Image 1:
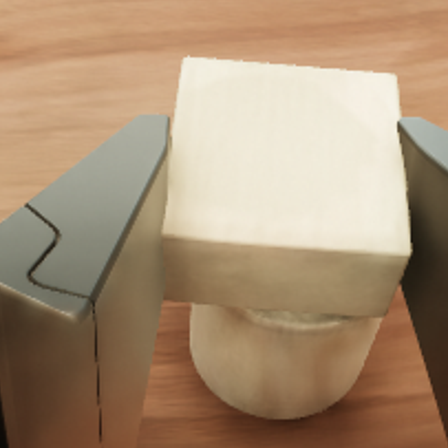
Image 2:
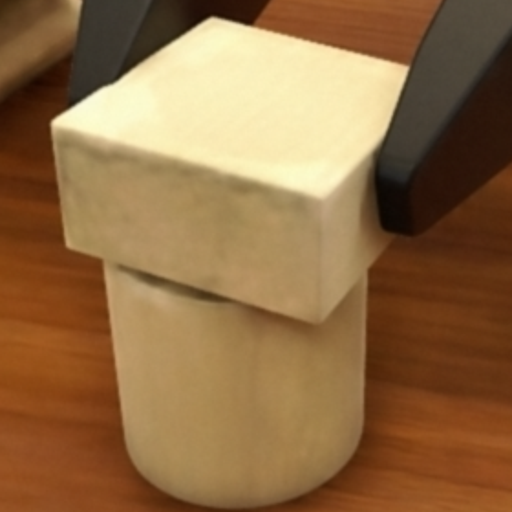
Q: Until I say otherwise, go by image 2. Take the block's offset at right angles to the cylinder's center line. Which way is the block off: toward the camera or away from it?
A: Toward the camera, 2.5 mm.
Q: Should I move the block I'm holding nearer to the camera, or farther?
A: I should move it farther.
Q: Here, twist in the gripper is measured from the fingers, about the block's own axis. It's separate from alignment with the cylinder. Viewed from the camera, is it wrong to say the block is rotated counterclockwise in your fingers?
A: Yes
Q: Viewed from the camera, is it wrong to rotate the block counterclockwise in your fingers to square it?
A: No
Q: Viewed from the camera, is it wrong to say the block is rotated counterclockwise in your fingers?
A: Yes
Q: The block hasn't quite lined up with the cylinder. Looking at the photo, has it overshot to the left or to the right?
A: It has overshot to the right.
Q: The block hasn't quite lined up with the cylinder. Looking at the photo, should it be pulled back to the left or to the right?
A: It should be pulled back to the left.
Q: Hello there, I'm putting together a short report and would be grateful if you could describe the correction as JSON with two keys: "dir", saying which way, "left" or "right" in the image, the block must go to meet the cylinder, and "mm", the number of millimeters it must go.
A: {"dir": "left", "mm": 2.7}
